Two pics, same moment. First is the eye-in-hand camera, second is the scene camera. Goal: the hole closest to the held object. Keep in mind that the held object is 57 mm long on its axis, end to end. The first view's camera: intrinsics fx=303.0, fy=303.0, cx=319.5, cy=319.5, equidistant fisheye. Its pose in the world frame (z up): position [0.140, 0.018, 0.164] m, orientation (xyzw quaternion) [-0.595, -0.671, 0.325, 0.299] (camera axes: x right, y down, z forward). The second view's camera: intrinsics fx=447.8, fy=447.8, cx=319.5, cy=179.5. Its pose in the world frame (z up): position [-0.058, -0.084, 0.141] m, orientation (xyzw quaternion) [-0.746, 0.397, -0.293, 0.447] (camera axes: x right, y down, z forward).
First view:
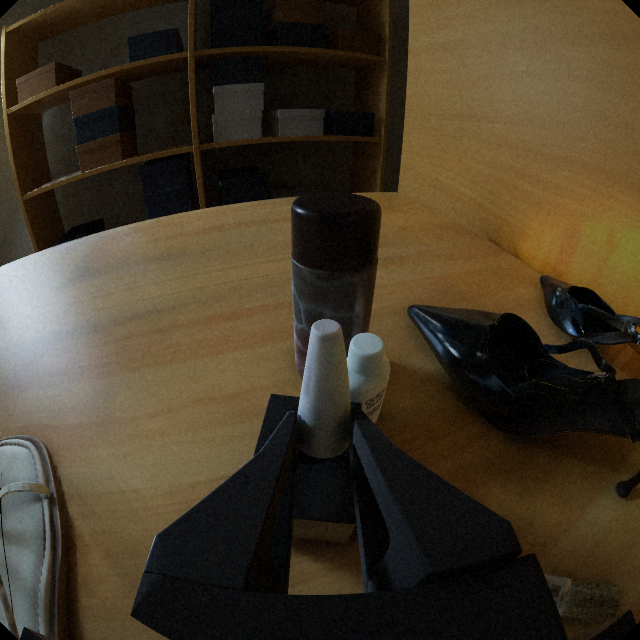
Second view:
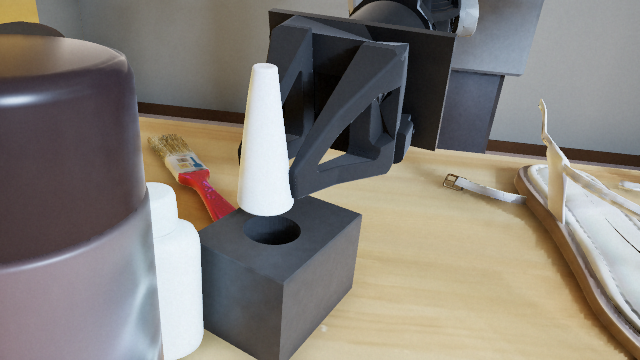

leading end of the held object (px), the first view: x=322, y=437
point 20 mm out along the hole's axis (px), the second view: x=273, y=185
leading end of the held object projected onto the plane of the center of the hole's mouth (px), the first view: x=322, y=448
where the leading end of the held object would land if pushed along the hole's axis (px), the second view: x=264, y=222
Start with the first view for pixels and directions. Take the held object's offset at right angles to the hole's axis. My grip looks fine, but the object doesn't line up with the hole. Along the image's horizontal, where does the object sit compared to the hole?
To the right of it.
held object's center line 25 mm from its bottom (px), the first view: x=324, y=398
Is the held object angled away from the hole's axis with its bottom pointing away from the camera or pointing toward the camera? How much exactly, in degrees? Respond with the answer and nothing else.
4 deg toward
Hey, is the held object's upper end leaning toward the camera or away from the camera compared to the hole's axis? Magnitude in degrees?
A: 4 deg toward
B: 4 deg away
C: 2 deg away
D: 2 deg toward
B
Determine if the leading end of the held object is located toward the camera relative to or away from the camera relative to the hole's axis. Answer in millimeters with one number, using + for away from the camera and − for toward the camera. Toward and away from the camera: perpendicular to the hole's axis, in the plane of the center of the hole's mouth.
-3.0
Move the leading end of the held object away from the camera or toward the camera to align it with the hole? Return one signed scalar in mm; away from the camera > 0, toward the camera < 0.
3.0
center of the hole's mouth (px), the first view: x=310, y=442
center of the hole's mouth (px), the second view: x=271, y=229
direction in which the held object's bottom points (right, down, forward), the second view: [-0.06, 0.87, 0.49]
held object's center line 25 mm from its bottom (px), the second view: x=265, y=147
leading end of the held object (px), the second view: x=265, y=202
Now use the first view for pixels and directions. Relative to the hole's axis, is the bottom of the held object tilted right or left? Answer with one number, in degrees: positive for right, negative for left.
0
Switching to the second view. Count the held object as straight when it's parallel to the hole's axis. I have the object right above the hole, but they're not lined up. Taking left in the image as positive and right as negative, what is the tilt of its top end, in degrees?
2°
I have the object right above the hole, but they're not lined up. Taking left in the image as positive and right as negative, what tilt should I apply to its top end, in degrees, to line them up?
-2°
